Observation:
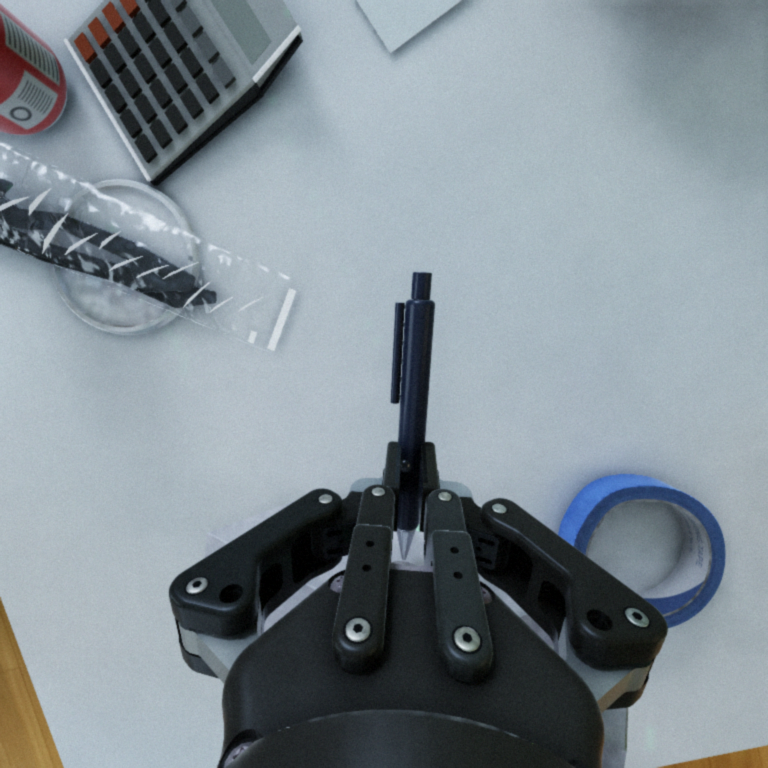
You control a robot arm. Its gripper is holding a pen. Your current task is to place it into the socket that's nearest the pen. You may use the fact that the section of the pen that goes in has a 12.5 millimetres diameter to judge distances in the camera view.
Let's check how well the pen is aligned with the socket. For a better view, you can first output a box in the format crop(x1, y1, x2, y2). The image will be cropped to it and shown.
crop(310, 460, 470, 620)
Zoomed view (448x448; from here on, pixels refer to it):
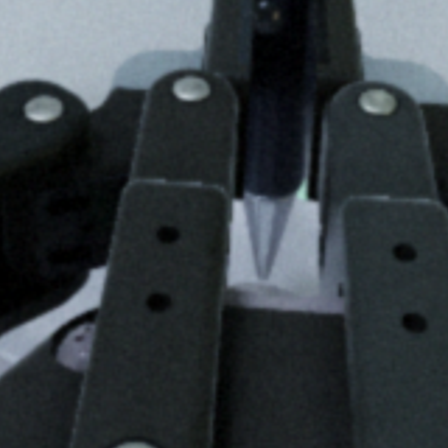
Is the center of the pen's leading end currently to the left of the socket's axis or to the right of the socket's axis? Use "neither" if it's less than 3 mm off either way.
neither
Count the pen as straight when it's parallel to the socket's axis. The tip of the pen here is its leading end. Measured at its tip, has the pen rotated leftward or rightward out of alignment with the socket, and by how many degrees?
Rightward, 2°
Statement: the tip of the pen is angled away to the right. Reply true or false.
true
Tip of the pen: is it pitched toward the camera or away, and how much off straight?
Away, 10°
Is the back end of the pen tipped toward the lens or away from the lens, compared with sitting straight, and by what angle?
Toward the lens, 10°
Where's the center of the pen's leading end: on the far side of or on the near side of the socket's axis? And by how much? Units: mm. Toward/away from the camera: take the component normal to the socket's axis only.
Far side, 3 mm
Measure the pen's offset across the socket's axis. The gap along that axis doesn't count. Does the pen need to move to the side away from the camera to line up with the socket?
No
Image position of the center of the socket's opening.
x=262, y=310
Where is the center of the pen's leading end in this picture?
x=262, y=278
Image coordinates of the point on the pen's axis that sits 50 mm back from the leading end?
x=279, y=19
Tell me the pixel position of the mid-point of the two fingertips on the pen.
x=280, y=0
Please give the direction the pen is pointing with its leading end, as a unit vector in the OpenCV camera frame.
[-0.04, 0.97, 0.25]
